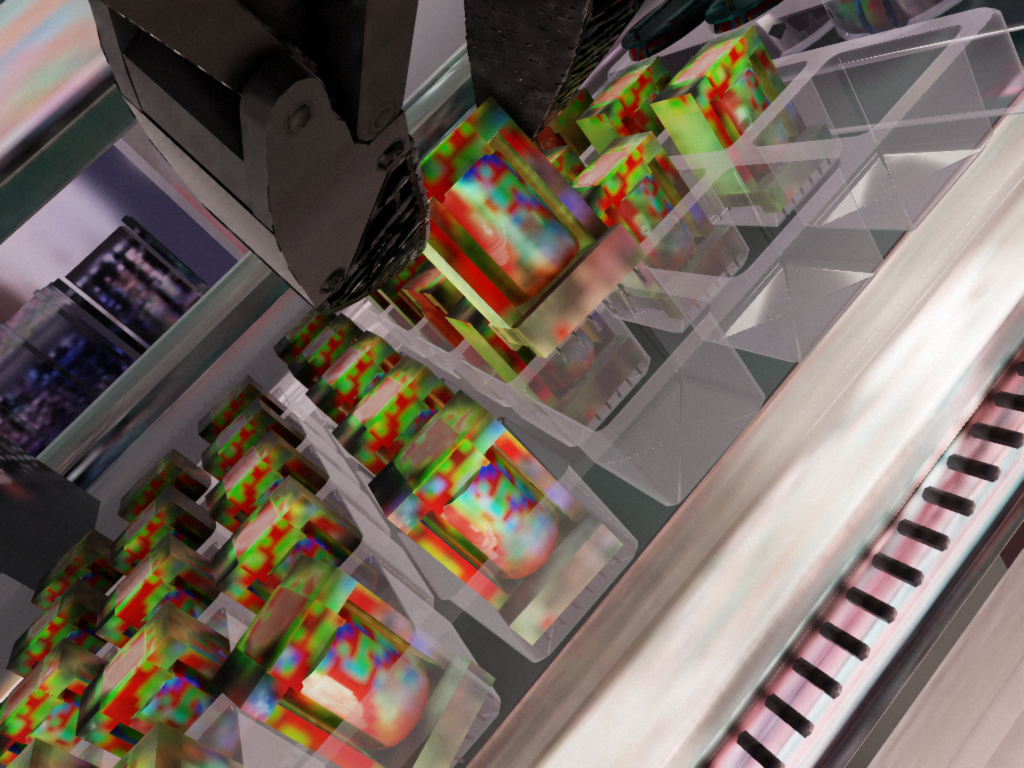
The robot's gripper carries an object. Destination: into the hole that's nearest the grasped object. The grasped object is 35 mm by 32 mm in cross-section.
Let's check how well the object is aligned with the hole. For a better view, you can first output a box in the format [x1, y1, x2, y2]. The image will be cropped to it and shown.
[390, 60, 920, 590]
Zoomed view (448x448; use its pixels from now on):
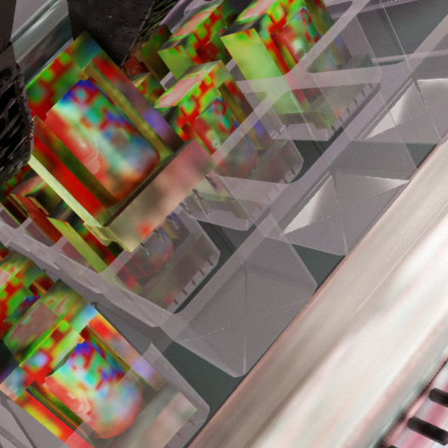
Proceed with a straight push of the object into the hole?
Not yet. Swing the object's back end 4° right and 14° towards the camera, pivoting on its bottom. Roll it 4° counterclockwise, as seen from its back end. Then guide it straight in.
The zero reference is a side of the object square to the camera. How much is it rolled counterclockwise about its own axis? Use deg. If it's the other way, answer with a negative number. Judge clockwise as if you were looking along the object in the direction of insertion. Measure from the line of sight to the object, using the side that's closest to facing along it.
13
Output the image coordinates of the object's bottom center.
x=166, y=220
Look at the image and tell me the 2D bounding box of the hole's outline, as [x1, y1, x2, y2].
[110, 191, 275, 316]
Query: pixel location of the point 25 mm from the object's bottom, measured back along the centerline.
x=106, y=156
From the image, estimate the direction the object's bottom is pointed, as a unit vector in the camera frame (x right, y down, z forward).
[0.69, 0.69, 0.22]
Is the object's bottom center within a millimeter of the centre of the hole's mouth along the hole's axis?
no
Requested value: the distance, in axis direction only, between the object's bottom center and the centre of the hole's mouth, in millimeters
10.6
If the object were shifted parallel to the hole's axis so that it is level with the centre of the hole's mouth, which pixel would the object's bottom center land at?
x=186, y=245
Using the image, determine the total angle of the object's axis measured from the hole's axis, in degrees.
14
